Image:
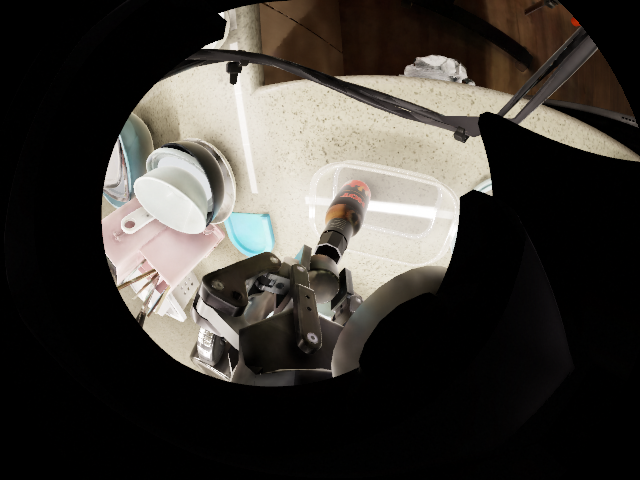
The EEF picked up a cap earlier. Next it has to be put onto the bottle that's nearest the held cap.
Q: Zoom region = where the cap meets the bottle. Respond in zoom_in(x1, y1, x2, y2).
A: zoom_in(270, 210, 370, 310)
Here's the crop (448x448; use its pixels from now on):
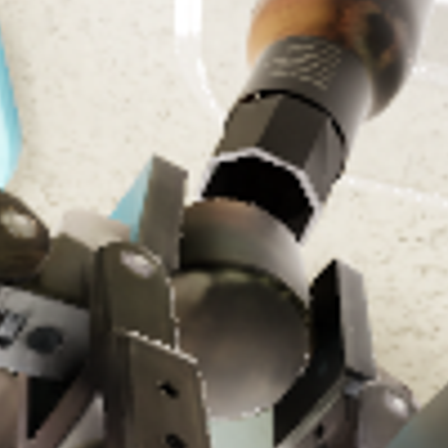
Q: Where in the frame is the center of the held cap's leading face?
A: (217, 277)
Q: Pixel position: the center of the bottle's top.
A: (257, 203)
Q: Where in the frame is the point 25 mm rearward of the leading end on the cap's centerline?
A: (217, 349)
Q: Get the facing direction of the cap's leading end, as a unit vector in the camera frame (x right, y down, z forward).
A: [0.00, -0.38, 0.93]
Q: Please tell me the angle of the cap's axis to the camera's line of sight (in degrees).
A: 30°
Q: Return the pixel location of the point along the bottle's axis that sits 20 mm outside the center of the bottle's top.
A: (228, 263)
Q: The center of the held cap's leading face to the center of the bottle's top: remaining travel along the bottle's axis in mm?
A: 27.1 mm
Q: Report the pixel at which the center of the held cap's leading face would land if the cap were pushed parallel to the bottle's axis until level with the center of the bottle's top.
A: (257, 194)
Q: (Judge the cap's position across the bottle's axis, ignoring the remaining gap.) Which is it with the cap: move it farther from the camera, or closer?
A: Move it farther from the camera, 2.3 mm.
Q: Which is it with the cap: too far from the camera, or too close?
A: Too close to the camera, 2.3 mm.
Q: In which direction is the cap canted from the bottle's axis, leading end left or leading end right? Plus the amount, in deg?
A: left, 13°
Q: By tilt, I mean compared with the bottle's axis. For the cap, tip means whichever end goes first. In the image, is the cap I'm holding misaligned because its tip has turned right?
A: No
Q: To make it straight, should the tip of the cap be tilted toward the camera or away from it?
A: The tip should be tilted 19° toward the camera.
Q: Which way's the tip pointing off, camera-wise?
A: Away from the camera.
